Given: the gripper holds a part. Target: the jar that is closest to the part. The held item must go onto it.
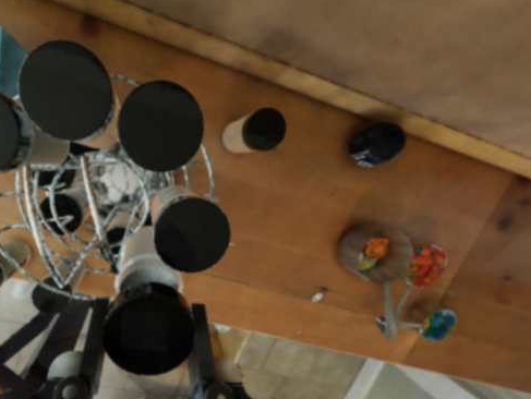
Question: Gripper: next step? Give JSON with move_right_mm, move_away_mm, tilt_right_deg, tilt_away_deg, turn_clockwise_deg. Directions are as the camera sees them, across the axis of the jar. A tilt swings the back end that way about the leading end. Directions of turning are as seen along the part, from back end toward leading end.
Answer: {"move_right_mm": 0.2, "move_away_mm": -1.8, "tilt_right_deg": 1, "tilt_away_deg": 1, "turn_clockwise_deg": 0}
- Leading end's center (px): (149, 321)
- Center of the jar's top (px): (149, 297)
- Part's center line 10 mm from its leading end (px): (149, 333)
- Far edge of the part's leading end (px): (150, 358)
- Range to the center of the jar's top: 15.6 cm
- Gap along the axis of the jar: 21 mm
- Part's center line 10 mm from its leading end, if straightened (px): (149, 334)
